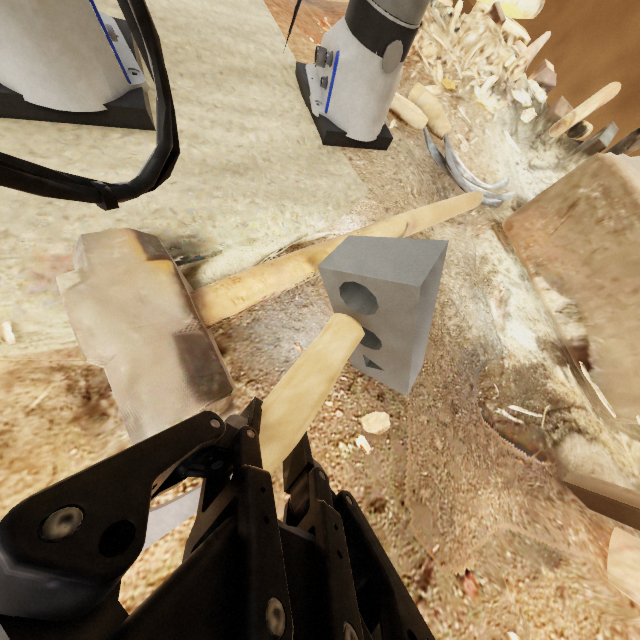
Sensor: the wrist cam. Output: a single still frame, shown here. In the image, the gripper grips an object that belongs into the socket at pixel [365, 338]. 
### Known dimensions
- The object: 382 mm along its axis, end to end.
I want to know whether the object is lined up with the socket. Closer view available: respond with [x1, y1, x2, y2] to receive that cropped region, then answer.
[240, 270, 480, 510]
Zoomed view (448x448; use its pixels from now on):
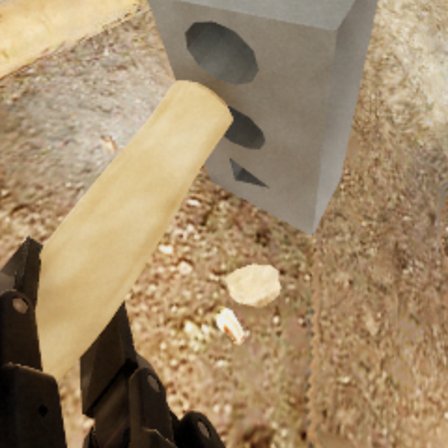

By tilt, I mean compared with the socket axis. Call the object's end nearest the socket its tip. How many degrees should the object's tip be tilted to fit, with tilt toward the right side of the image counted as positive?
2°

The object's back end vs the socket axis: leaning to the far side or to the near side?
far side

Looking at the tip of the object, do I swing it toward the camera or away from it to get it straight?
Away

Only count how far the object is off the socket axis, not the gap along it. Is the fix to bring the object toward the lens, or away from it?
Away from the lens, 23 mm.

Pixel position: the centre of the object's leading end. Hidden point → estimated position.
(204, 100)

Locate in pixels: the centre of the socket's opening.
(234, 127)

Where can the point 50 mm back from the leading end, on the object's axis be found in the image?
(140, 191)

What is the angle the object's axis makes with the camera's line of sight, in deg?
67°

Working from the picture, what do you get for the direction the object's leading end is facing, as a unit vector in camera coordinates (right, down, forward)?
[0.58, -0.75, 0.32]

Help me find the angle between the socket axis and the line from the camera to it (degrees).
63°

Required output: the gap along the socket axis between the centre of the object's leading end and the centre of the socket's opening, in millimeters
10 mm

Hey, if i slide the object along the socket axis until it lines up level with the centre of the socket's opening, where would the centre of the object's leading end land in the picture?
(214, 86)

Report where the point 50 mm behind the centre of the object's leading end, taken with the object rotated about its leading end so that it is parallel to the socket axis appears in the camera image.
(137, 187)
